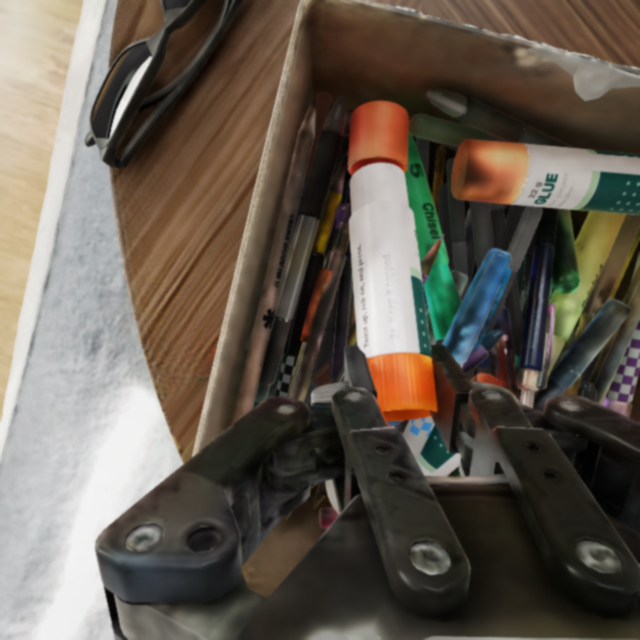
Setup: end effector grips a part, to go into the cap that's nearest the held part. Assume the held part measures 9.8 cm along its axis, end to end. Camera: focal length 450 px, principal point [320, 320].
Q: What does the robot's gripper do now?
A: Tilt the part's rear end 7 degrees left and 15 degrees away from the camera, pivoting on its leading end. Shift the part 7.8 mm away from the camera. Then slide it straight in.

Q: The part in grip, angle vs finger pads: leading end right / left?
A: Left

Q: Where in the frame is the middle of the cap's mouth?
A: [377, 170]

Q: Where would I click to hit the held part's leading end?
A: [377, 181]

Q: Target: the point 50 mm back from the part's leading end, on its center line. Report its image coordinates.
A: [387, 288]

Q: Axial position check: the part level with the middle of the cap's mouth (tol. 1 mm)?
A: No

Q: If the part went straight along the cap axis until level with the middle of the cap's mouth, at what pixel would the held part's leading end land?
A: [377, 162]

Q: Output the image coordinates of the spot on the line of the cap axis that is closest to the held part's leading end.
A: [376, 188]
